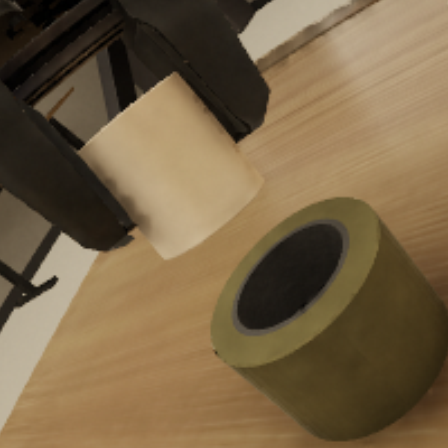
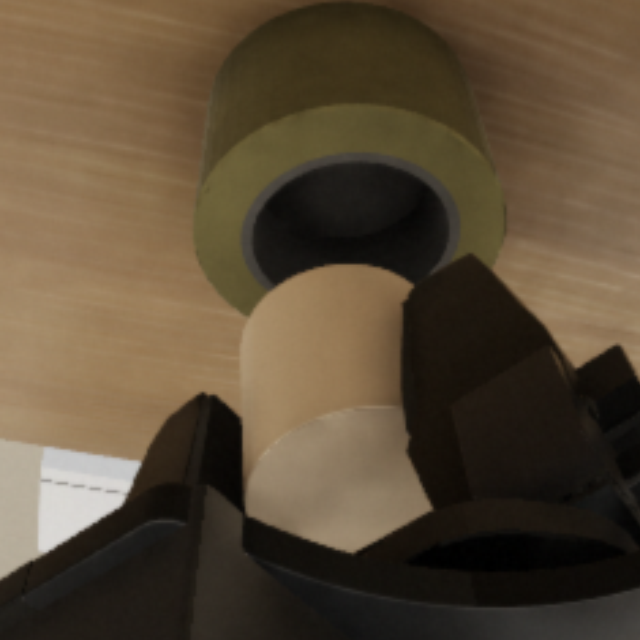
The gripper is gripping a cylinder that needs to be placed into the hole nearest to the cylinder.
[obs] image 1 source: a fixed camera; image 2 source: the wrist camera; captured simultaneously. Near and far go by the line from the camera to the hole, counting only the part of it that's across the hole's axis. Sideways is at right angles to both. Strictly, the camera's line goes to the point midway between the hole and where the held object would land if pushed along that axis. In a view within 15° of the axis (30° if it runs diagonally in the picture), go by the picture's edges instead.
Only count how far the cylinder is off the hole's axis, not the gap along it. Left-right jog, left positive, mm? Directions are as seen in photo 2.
-2.9 mm

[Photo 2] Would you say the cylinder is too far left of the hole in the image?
Yes

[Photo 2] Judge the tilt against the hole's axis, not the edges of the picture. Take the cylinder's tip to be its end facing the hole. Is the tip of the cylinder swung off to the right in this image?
No.

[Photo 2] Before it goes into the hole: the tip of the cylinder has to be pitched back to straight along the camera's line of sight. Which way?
Toward the lens
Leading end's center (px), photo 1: [213, 218]
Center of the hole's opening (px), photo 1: [287, 274]
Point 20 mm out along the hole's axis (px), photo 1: [231, 220]
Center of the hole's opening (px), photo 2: [350, 239]
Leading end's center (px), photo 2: [339, 345]
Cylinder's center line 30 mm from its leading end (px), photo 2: [362, 492]
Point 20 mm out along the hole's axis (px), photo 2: [358, 328]
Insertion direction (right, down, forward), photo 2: [-0.07, -0.72, 0.69]
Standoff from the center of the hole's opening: 2.30 cm
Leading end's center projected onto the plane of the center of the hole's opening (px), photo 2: [333, 240]
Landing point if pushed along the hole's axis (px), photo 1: [278, 280]

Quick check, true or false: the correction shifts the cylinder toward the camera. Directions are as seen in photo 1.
True
